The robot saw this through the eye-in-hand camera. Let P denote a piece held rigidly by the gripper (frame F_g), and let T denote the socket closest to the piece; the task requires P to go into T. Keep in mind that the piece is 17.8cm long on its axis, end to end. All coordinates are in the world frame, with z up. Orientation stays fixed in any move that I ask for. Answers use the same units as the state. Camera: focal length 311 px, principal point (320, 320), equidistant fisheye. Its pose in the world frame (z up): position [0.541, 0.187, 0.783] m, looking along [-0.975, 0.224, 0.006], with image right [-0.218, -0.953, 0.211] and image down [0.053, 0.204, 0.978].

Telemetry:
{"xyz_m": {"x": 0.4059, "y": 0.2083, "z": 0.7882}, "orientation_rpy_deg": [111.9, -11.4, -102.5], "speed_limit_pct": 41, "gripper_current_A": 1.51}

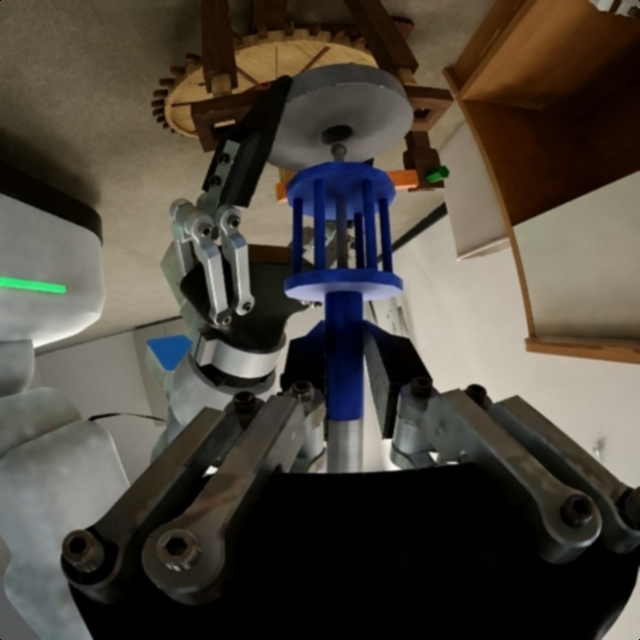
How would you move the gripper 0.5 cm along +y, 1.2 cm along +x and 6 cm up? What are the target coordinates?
{"x": 0.4179, "y": 0.2133, "z": 0.8482}

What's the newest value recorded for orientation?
[111.9, -11.4, -102.5]

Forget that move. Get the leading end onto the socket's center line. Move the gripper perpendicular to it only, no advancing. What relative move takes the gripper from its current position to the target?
{"x": 0.0002, "y": -0.0006, "z": 0.0000}
